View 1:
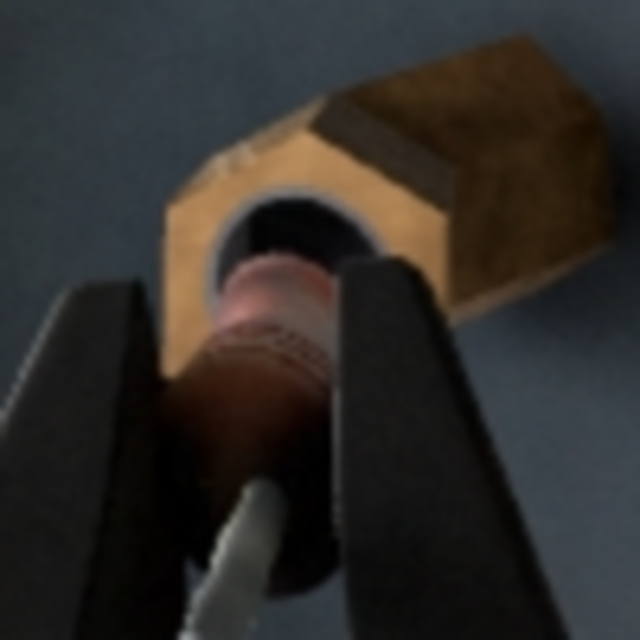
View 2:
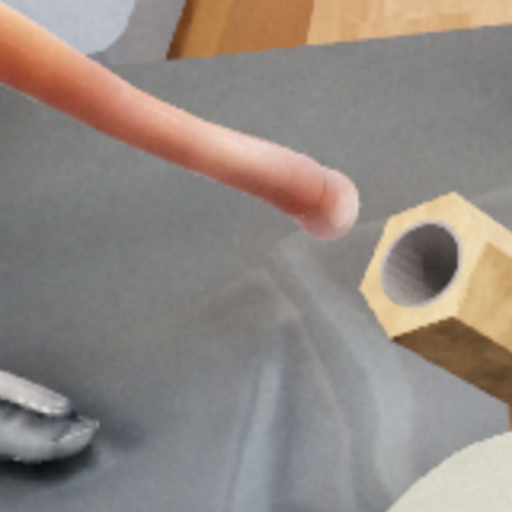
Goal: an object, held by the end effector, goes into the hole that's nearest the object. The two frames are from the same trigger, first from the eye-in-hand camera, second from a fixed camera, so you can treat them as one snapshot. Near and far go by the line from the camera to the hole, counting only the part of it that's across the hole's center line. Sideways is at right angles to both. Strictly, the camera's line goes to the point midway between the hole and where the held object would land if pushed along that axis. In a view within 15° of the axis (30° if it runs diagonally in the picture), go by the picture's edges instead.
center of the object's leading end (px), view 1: (290, 336)
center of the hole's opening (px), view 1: (305, 293)
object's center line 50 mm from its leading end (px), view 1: (278, 396)
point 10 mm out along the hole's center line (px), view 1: (297, 312)
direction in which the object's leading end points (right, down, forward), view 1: [0.04, 0.18, 0.98]
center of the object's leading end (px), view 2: (335, 210)
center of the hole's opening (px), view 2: (420, 264)
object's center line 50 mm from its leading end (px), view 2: (50, 66)
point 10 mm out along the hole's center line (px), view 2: (379, 238)
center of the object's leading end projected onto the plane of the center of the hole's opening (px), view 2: (419, 264)
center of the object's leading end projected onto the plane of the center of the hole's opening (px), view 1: (305, 297)
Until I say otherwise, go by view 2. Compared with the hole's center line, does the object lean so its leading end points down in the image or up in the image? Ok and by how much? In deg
up, 4°
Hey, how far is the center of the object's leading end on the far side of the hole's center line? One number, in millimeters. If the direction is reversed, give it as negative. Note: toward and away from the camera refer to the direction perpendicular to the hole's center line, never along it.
+0.3
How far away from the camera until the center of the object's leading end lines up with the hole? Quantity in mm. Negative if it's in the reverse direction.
-0.3
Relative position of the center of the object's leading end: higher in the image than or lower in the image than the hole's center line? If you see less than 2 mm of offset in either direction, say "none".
none
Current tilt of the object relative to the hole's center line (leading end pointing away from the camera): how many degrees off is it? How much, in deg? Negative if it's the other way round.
+4
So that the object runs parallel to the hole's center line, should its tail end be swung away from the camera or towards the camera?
away
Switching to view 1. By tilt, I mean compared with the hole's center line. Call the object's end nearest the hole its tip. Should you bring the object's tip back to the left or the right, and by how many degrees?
The right, 3°
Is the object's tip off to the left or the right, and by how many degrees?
The left, 3°
